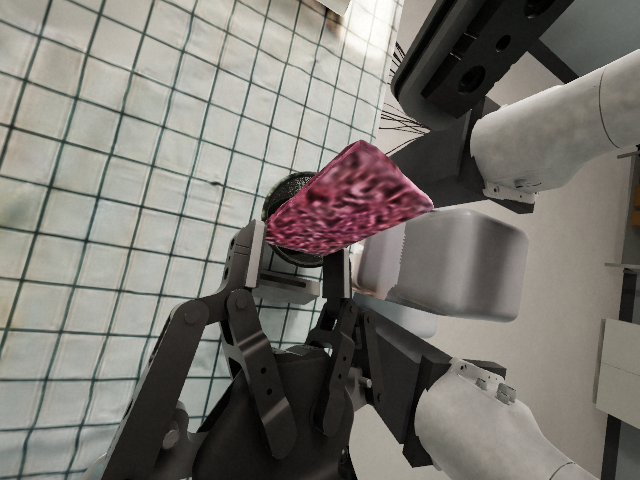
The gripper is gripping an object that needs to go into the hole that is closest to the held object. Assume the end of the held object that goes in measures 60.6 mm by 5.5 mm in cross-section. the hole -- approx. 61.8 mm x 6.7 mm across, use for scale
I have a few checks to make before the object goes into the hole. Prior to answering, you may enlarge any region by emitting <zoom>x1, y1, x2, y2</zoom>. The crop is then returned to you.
<zoom>70, 0, 440, 370</zoom>
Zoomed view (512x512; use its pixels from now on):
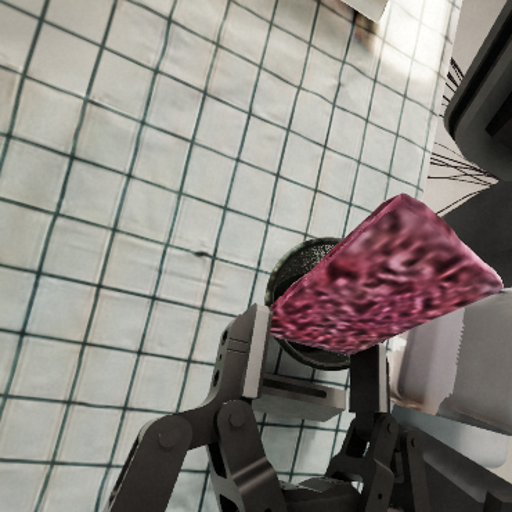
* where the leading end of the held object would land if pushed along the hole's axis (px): (262, 395)
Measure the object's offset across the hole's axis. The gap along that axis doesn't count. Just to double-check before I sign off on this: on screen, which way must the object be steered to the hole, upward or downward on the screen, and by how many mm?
Upward, 11.0 mm
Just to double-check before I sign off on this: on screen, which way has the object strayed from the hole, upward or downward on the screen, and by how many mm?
Downward, 11.0 mm
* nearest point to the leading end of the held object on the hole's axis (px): (343, 336)
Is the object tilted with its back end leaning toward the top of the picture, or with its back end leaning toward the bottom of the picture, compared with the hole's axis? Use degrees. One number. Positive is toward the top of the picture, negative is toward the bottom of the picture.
-7
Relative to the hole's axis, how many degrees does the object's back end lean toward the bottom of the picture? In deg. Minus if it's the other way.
7
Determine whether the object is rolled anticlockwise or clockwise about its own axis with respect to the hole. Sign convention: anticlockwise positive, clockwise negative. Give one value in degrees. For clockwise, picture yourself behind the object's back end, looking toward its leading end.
7
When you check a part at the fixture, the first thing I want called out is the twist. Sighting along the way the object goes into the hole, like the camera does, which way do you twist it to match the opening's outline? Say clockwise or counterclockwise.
clockwise
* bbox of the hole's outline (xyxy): [253, 376, 326, 398]
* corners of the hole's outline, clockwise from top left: (255, 376), (326, 391), (326, 398), (253, 384)
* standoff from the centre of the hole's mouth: 86.4 mm
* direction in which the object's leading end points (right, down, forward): [-0.63, 0.34, 0.70]
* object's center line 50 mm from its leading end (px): (371, 303)
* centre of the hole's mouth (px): (292, 388)
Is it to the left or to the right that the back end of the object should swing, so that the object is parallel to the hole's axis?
left
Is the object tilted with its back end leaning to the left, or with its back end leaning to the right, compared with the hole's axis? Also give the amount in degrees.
right, 10°
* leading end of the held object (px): (306, 341)
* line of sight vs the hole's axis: 29°
